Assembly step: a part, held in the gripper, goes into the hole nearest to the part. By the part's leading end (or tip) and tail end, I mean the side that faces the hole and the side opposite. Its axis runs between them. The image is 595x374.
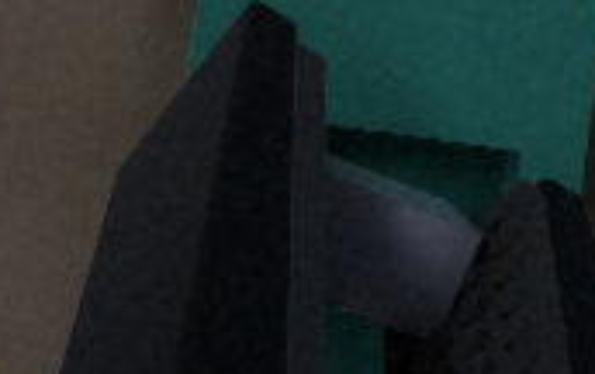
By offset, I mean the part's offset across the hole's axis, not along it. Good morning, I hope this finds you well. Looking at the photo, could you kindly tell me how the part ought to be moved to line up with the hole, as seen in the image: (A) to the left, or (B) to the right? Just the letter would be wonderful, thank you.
B

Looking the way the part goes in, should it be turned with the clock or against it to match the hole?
Against it

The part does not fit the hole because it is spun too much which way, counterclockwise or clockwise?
clockwise

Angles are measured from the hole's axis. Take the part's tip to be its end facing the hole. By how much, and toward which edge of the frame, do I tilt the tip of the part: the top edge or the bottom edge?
10° toward the bottom edge

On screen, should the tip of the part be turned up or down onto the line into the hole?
down

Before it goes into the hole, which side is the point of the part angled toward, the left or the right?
It's angled toward the left.

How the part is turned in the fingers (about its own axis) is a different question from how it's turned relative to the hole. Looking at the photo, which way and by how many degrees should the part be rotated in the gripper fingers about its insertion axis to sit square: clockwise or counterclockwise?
clockwise, 9°

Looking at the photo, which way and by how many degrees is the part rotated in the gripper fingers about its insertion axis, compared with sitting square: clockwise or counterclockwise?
counterclockwise, 9°

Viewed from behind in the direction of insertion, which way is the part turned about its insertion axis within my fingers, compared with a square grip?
Anticlockwise
